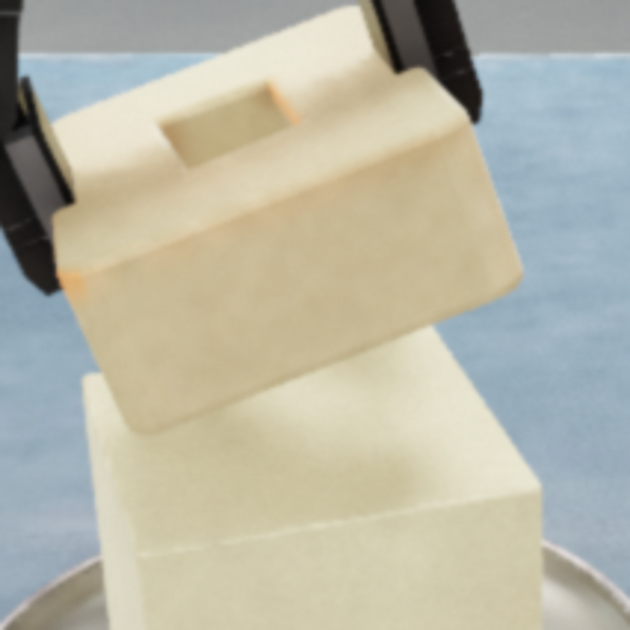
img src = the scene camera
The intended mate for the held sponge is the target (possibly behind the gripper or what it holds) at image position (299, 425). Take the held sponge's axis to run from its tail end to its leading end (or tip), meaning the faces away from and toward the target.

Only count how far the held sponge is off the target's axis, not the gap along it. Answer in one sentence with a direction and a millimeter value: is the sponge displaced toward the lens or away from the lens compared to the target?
It is displaced 7.9 mm away from the lens.
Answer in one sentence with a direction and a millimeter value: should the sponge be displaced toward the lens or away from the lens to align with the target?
It should be displaced 7.9 mm toward the lens.
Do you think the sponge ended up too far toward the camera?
No
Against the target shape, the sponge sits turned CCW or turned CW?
CW
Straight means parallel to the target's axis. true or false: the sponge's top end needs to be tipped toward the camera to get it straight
true
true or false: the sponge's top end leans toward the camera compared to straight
false
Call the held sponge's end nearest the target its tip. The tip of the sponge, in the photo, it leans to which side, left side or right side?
right
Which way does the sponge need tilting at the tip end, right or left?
Left
